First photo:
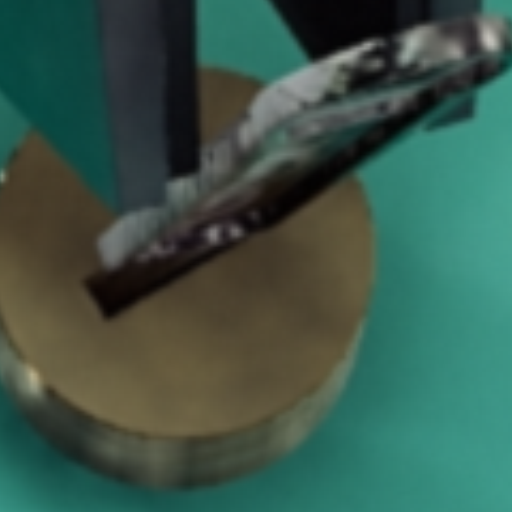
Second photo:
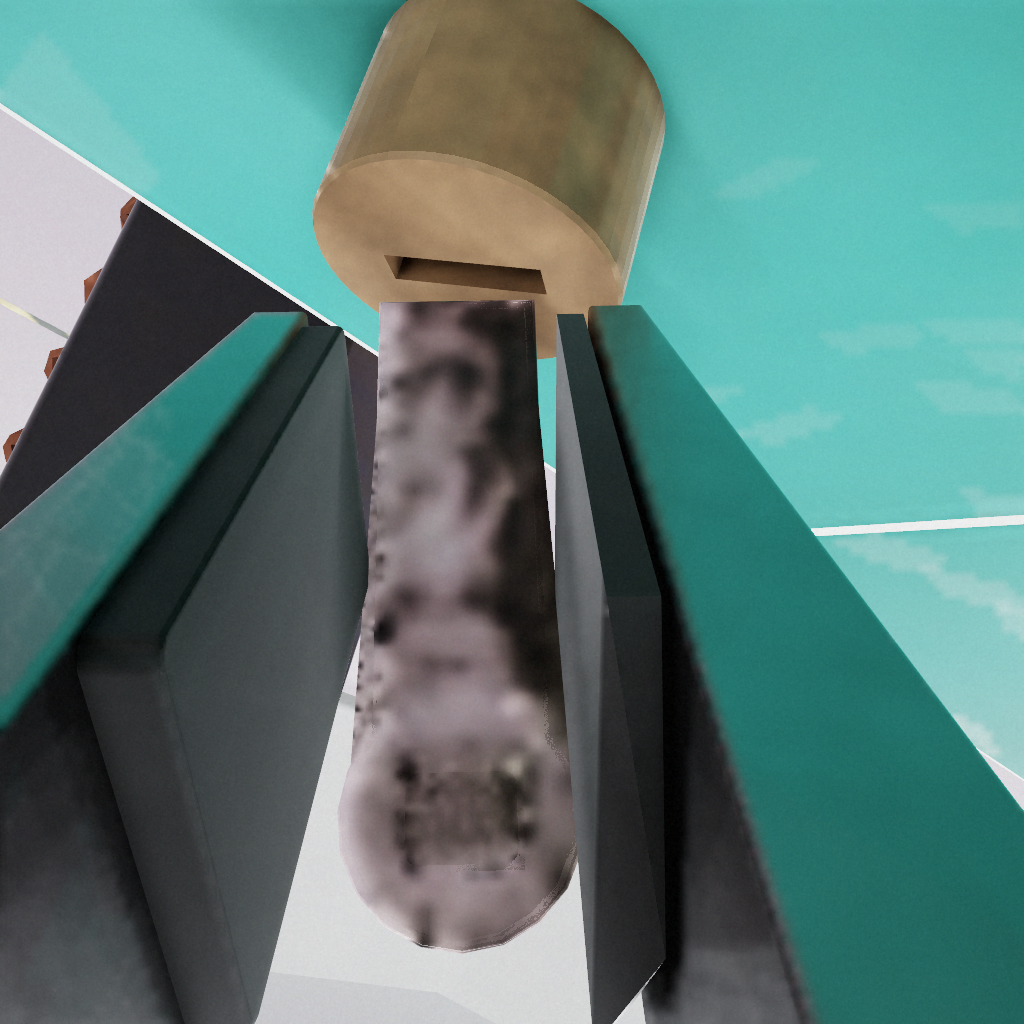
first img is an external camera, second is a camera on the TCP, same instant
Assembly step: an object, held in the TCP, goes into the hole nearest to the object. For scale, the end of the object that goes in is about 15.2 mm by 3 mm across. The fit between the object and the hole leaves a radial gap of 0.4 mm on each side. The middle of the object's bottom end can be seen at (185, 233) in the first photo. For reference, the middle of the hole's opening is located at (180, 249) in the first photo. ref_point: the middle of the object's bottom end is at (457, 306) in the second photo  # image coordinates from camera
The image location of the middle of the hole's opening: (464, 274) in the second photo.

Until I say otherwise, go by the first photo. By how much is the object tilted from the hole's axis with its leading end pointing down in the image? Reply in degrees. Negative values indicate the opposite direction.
1
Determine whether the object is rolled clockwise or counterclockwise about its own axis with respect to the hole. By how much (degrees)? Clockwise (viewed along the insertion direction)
13 degrees clockwise
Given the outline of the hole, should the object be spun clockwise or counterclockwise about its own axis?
Counterclockwise
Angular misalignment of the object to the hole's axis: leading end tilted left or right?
Left
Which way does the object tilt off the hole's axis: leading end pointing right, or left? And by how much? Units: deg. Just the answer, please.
17 degrees left
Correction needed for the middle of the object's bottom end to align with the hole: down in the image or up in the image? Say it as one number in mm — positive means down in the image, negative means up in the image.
0.4
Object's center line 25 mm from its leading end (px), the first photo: (290, 154)
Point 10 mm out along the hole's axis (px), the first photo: (184, 220)
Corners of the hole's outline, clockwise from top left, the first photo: (81, 280), (254, 179), (279, 219), (106, 320)
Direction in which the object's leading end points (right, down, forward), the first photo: [-0.32, 0.18, 0.93]
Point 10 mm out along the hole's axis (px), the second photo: (435, 362)
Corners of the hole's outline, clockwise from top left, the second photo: (383, 254), (540, 269), (546, 294), (395, 278)
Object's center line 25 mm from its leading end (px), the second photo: (459, 564)
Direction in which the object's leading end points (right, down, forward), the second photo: [-0.02, -0.96, 0.27]
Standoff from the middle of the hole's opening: 3.8 mm
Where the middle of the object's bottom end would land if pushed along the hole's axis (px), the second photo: (468, 273)
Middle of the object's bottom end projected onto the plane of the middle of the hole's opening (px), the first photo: (184, 244)
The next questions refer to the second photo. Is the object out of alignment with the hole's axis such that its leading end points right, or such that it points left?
Left
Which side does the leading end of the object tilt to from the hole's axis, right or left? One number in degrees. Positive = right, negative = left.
-17
